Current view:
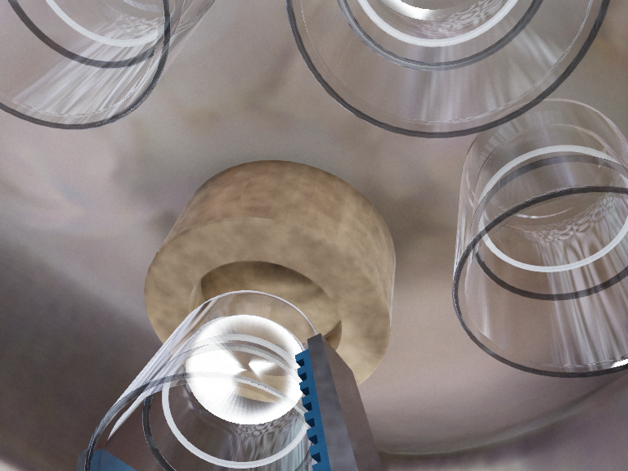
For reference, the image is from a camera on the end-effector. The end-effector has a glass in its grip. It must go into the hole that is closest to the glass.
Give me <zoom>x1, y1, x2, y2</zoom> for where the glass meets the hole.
<zoom>110, 81, 500, 471</zoom>
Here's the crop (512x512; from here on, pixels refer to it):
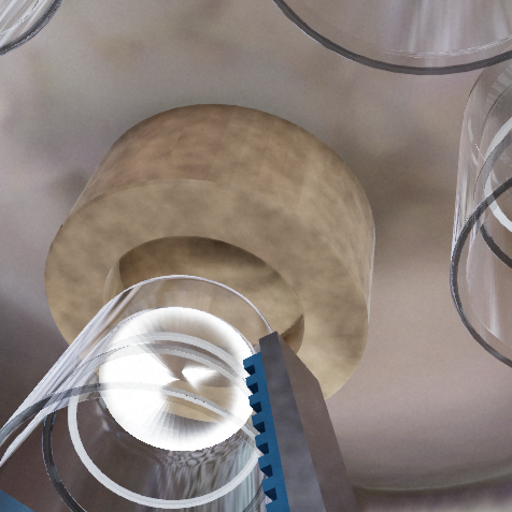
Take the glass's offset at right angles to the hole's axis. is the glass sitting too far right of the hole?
no
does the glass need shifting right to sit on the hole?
yes
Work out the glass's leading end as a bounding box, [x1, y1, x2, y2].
[87, 272, 281, 448]
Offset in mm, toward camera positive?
-4.3 mm
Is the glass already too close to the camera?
No
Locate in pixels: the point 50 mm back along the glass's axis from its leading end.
(146, 496)
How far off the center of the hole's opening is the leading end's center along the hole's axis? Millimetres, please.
12.5 mm
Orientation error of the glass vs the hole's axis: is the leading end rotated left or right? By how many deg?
left, 1°
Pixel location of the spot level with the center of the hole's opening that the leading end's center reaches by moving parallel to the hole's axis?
(195, 327)
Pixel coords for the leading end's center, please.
(183, 363)
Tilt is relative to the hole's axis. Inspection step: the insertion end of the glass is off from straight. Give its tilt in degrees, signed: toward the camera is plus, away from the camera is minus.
-20°
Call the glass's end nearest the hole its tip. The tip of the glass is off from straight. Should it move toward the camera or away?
toward
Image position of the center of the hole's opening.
(202, 317)
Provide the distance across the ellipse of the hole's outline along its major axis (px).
205 px
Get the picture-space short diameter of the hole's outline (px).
145 px
